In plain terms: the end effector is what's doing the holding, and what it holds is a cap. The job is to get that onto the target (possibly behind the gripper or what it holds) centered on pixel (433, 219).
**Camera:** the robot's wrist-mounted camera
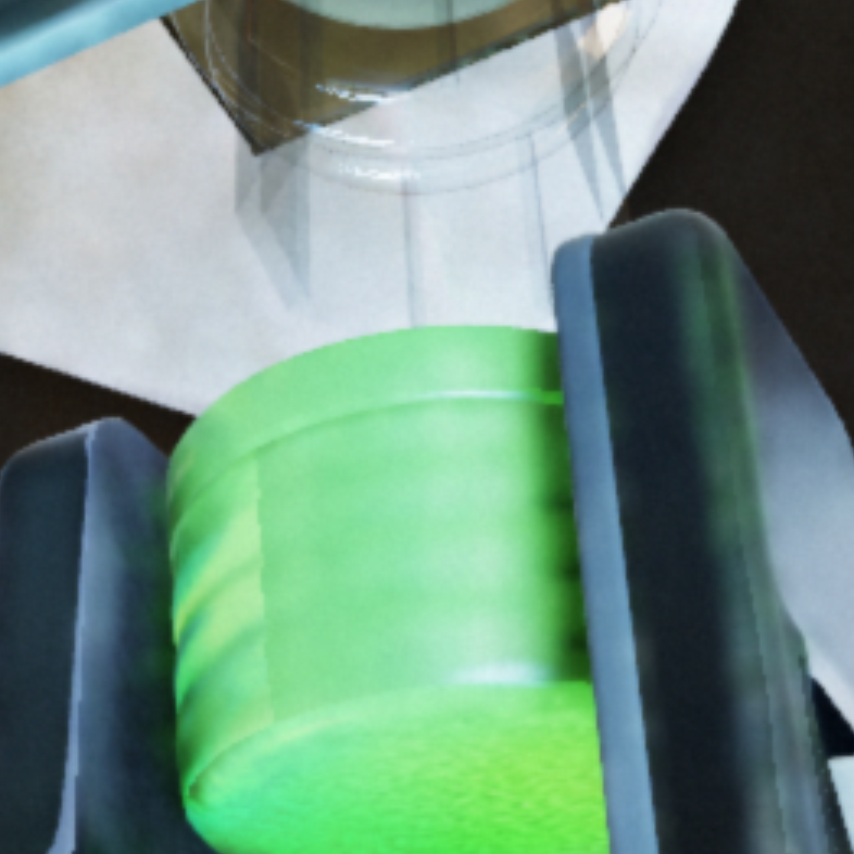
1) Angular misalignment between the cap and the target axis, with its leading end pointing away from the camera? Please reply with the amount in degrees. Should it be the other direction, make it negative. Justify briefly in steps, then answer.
If it were straight, the cap would be seen about 51° from end-on
It's seen about 61° from end-on
Its tail end leans 61 - 51 = 10° further from the camera, so its leading end points nearer to the camera
So: -10
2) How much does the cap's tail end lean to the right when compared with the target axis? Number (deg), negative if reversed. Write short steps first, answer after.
Leading end at [432, 467]
10 mm back along its center line: [451, 655]
If it were straight, that would be at [443, 638]
The difference has a component of 6.2 px to the right
At about 21.91 px/mm, that's 6.2 / 21.91 = 0.3 mm
Its tail end leans asin(0.3 / 10) = 2° that way, so its leading end points to the left
So: 2
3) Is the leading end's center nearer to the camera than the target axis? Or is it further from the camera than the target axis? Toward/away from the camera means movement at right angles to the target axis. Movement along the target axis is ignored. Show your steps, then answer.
Leading end at [432, 467], target at [433, 219]
Gap along the axis ≈ 15.2 mm
Pushed straight on, it lands at [418, 242]
Its miss has a component of 21.8 px further from the camera
Scale that way ≈ 13.42 px/mm
Offset = 21.8 / 13.42 = 1.6 mm
So: further
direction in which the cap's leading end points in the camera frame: [-0.05, -0.84, 0.54]
